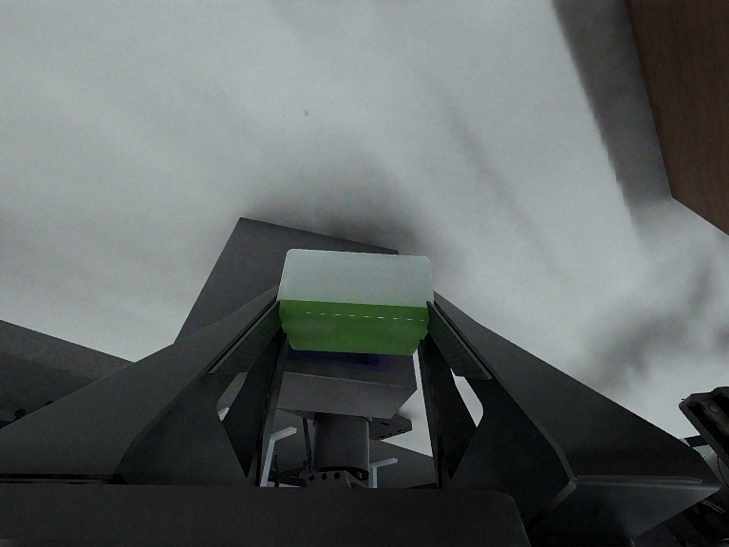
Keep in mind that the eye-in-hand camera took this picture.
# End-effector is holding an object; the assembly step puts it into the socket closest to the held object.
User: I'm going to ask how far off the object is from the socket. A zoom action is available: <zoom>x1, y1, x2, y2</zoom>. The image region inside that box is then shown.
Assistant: <zoom>160, 170, 460, 470</zoom>
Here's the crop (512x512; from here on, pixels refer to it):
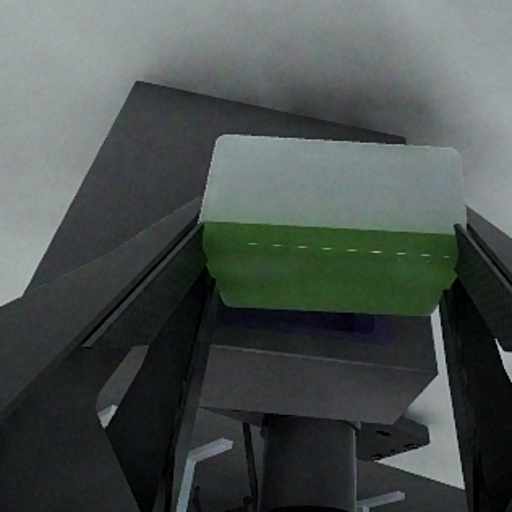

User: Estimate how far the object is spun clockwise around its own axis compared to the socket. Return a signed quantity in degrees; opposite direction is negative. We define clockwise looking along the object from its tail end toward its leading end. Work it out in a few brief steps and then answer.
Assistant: Across its leading end, its midline runs from (231, 258) to (429, 269)
Matched to the socket, that would run from (231, 258) to (429, 269)
So it's rolled about 0°
Answer: 0

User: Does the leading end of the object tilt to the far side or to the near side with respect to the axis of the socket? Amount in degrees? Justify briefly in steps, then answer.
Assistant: If it were straight, the object would be seen about 38° from end-on
It's seen about 23° from end-on
Its tail end leans 38 - 23 = 15° to the near side, so its leading end points to the far side
Answer: far side, 15 deg

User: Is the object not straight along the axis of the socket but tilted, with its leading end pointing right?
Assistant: yes

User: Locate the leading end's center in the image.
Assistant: (331, 264)

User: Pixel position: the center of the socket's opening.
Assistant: (277, 274)

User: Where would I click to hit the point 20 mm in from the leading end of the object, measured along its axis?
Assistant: (334, 229)

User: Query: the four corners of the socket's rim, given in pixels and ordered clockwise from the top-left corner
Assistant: (187, 218), (371, 249), (375, 335), (161, 307)

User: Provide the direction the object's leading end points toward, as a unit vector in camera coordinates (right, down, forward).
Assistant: [-0.06, 0.54, 0.84]

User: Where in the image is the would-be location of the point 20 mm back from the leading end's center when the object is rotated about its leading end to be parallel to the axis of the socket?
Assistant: (352, 214)

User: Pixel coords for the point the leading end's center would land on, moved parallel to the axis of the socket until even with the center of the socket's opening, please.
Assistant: (323, 282)

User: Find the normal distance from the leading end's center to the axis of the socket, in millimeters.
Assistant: 12.5 mm
